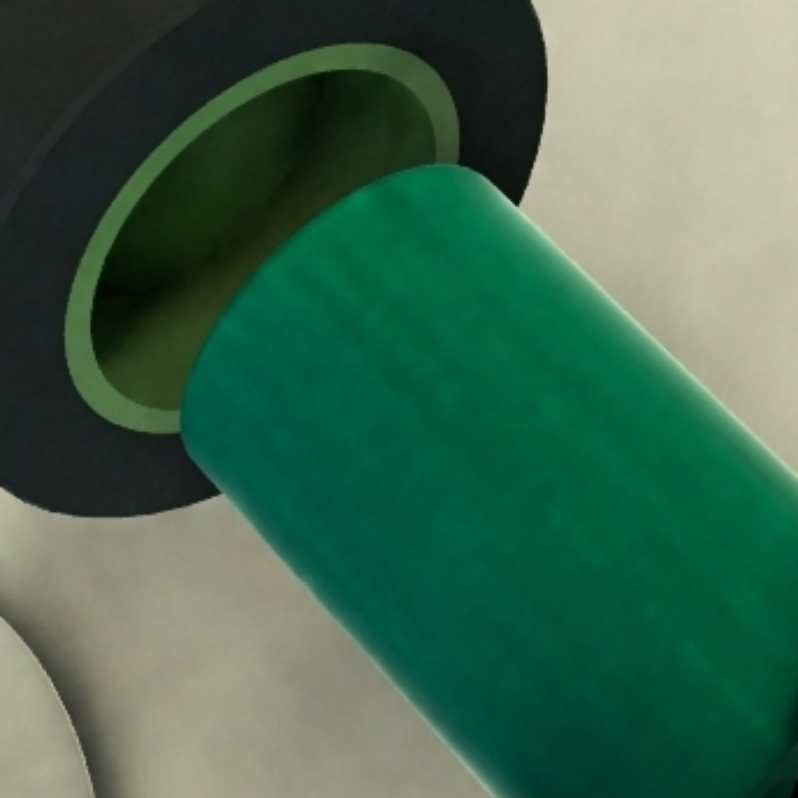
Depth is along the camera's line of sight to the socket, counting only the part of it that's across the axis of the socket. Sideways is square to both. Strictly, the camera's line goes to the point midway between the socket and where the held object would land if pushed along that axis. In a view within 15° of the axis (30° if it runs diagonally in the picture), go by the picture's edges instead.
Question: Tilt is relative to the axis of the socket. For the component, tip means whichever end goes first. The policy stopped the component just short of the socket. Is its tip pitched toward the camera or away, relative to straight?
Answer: Its tip is pitched toward the camera.
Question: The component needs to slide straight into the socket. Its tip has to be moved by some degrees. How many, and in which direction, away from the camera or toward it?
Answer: 7 degrees, away from the camera.
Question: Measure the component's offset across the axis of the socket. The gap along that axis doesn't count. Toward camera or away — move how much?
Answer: 6.1 mm toward the camera.
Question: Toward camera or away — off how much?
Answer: 6.1 mm away from the camera.
